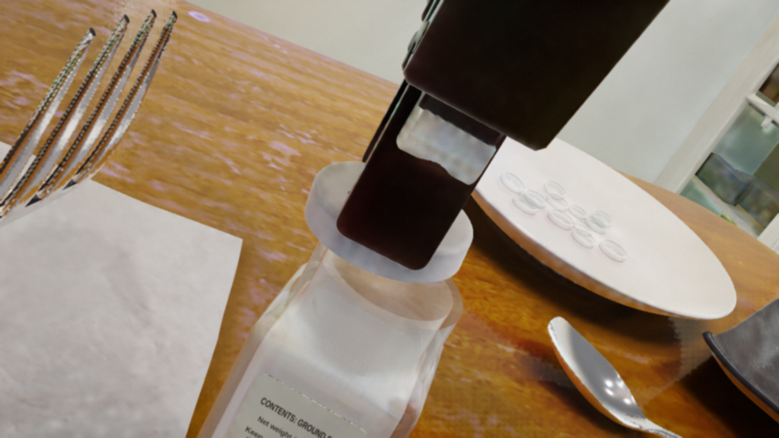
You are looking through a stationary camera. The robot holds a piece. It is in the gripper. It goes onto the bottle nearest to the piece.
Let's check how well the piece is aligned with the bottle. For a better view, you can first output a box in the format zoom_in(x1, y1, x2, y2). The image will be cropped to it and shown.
zoom_in(210, 108, 540, 438)
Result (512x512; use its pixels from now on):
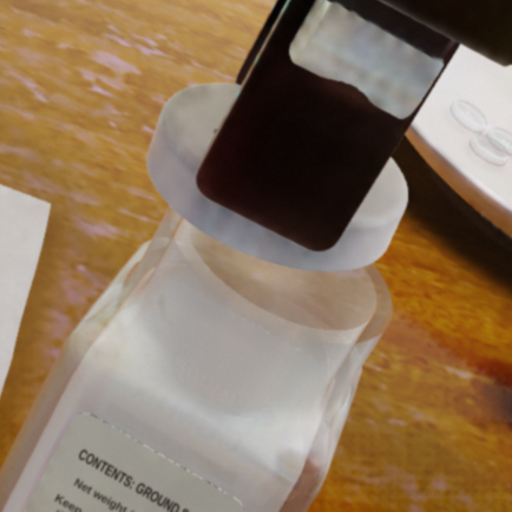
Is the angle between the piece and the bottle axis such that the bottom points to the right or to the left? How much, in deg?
7° right
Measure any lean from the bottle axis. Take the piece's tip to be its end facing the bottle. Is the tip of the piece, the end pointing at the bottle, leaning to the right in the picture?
Yes
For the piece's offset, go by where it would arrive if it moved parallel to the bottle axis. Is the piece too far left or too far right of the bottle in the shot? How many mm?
Left, 6.6 mm
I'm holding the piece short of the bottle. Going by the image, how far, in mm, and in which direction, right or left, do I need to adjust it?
6.6 mm, right
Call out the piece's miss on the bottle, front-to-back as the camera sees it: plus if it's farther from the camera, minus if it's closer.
+10.3 mm
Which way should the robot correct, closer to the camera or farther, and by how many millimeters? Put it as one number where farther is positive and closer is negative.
-10.3 mm
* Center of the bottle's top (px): (283, 257)
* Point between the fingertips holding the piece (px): (272, 159)
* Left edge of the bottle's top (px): (174, 194)
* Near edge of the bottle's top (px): (251, 315)
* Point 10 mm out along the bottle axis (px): (313, 205)
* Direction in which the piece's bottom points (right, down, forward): [-0.33, 0.83, 0.44]
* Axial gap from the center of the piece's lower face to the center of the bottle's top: 2.9 mm
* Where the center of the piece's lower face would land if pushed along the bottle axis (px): (261, 208)
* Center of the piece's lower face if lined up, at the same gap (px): (291, 242)
